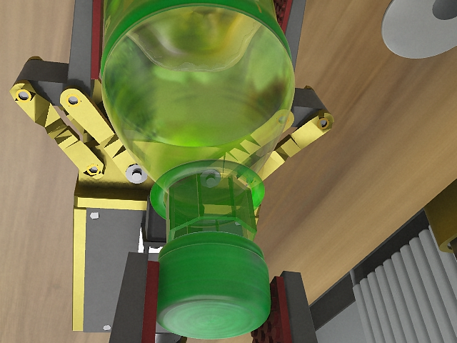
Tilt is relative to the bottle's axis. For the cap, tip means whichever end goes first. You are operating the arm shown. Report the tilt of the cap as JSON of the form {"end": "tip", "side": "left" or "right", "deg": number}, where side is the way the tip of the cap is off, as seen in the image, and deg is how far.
{"end": "tip", "side": "right", "deg": 4}
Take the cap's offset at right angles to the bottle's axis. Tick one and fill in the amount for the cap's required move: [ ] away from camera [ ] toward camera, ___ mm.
Toward camera, 4 mm
